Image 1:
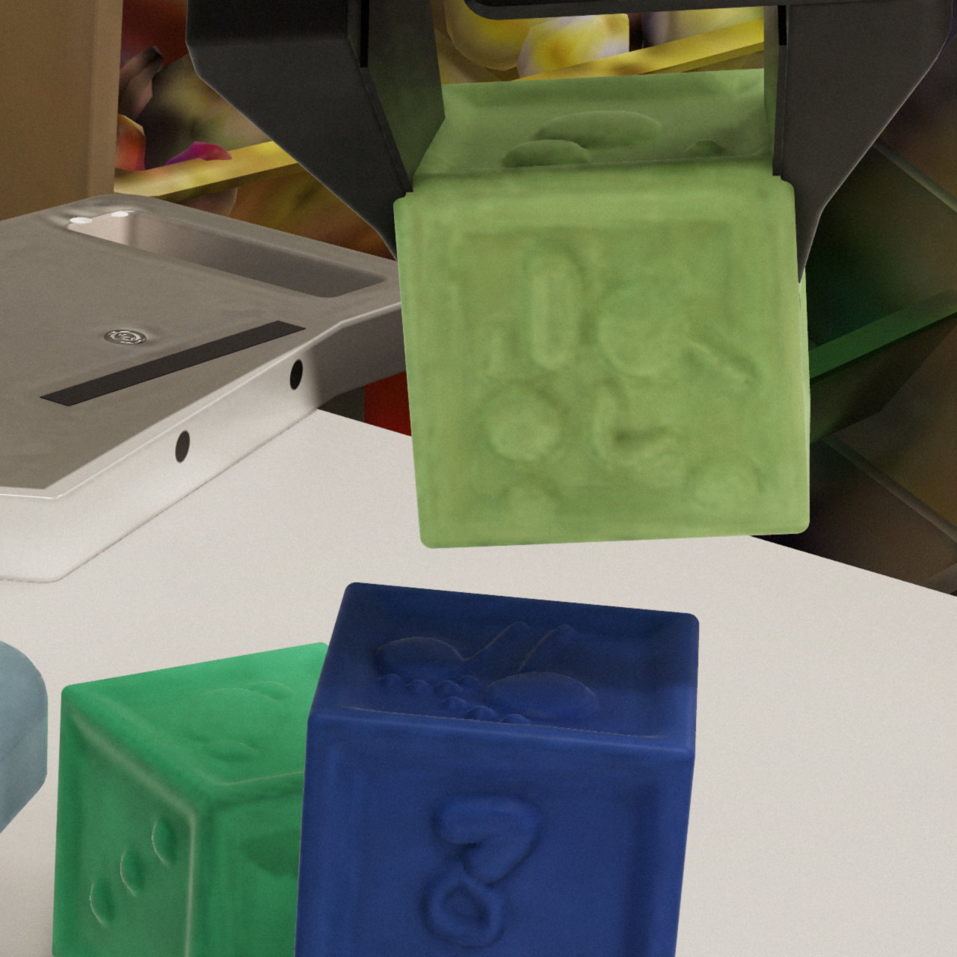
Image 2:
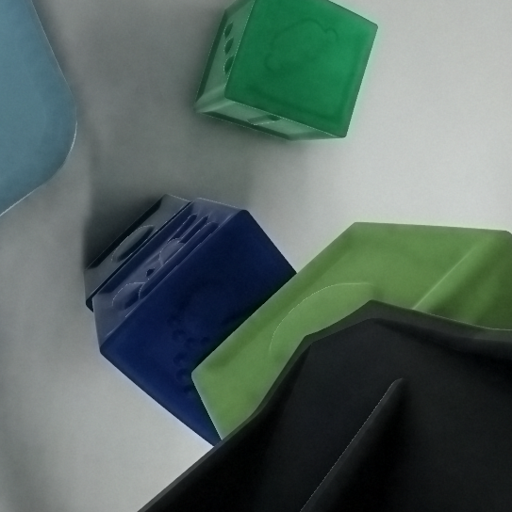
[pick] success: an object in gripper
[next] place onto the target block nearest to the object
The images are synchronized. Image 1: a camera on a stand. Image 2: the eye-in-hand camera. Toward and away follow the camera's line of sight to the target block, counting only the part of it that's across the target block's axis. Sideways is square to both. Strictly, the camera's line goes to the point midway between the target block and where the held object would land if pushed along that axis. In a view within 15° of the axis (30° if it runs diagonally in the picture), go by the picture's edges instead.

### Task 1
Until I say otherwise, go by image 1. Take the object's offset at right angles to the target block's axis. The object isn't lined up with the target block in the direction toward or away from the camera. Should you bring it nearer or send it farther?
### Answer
Nearer
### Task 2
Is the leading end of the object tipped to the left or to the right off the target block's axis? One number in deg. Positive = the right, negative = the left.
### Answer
+8.1
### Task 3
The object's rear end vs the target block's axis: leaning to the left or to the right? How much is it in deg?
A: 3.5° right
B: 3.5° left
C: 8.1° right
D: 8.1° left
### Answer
D
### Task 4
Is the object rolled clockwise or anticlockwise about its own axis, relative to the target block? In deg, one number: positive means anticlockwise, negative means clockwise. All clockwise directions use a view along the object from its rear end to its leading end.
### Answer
-1.4
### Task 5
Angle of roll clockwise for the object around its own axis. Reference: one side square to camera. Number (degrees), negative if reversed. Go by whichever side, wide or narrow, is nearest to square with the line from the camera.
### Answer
+4.0
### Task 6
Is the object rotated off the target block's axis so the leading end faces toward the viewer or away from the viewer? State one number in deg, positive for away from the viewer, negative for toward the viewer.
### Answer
+0.9
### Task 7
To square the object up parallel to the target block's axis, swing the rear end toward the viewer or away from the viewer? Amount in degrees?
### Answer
0.9° away
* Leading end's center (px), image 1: (623, 478)
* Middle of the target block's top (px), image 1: (512, 660)
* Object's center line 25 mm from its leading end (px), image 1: (613, 313)
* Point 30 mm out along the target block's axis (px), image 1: (528, 462)
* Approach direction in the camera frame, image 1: [-0.07, 0.94, 0.33]
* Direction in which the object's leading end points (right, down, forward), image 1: [0.07, 0.94, 0.33]
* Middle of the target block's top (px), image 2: (234, 344)
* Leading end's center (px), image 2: (339, 369)
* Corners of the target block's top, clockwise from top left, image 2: (97, 352), (246, 205), (350, 337), (229, 461)
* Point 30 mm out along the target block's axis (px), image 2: (278, 388)
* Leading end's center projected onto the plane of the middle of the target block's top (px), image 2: (297, 339)
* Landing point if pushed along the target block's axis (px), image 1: (609, 632)
